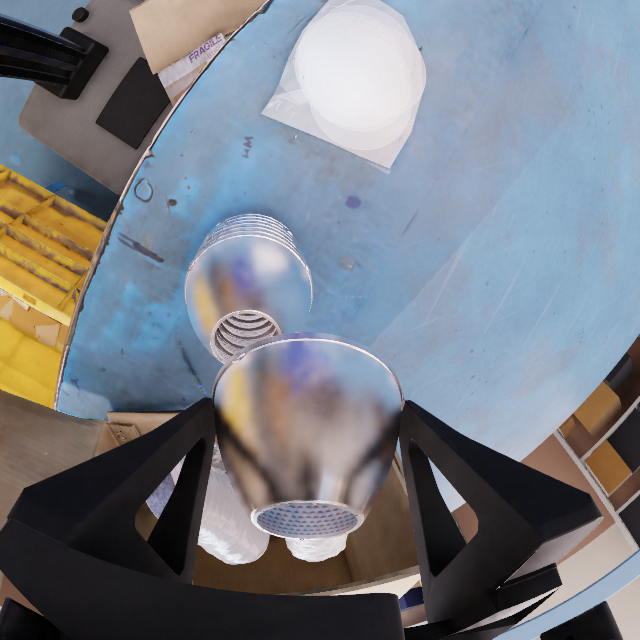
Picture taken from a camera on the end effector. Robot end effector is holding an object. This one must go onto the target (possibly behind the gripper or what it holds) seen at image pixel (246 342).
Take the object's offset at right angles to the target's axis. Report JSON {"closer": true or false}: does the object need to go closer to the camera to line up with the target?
{"closer": true}
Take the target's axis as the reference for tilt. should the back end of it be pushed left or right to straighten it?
right
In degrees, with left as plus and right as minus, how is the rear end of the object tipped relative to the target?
+9°
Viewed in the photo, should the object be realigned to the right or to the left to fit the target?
Left
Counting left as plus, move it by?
21 mm
